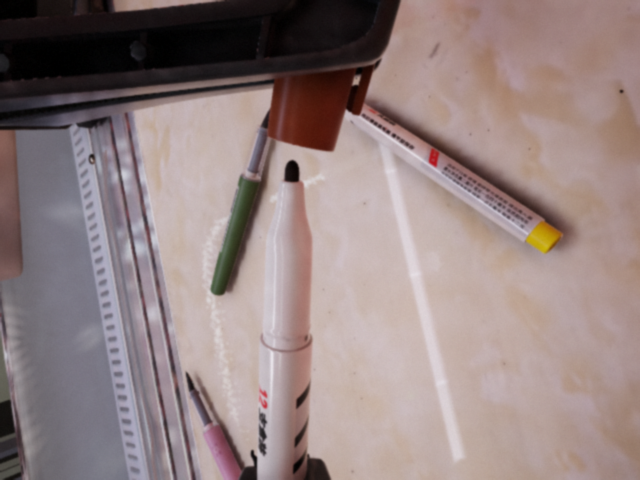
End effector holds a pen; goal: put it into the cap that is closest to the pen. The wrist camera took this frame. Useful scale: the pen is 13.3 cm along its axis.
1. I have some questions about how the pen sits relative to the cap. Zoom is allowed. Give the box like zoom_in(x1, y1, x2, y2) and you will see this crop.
zoom_in(180, 80, 390, 290)
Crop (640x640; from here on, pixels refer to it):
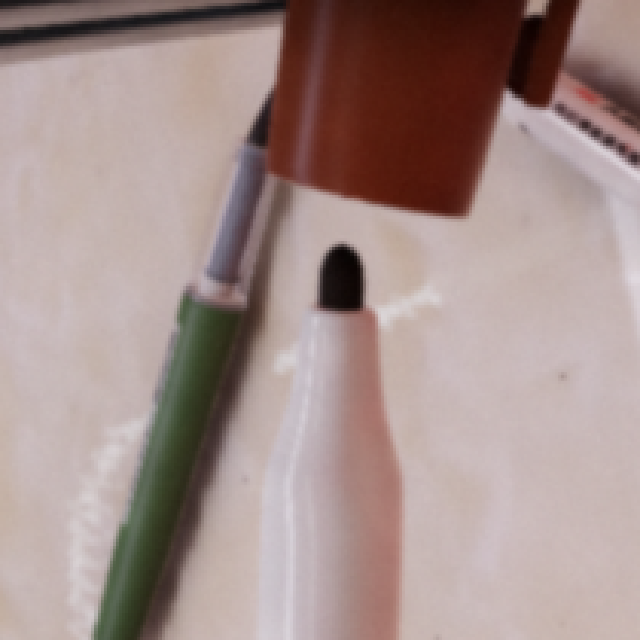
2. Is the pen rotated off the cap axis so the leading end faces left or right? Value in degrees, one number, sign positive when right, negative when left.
-10
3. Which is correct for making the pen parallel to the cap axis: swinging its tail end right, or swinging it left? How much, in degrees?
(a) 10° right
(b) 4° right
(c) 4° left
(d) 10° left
d
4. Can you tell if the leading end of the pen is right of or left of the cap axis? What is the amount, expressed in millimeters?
0.7 mm left
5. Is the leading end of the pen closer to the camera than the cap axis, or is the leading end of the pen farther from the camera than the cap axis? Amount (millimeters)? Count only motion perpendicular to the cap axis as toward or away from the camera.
Hard to tell from this view: somewhere between 5.0 mm closer and 5.0 mm farther. A closer look or another angle would help.
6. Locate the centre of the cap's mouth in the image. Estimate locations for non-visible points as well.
(367, 195)
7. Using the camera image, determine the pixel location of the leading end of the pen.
(342, 243)
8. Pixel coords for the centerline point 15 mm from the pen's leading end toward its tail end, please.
(333, 509)
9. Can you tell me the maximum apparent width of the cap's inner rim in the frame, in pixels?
185
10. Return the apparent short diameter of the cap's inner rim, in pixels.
12
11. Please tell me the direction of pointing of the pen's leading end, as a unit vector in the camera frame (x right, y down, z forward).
[0.05, -0.95, -0.30]
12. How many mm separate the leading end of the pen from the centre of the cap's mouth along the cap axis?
3.0 mm
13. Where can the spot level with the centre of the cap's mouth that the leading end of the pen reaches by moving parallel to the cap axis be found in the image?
(354, 188)
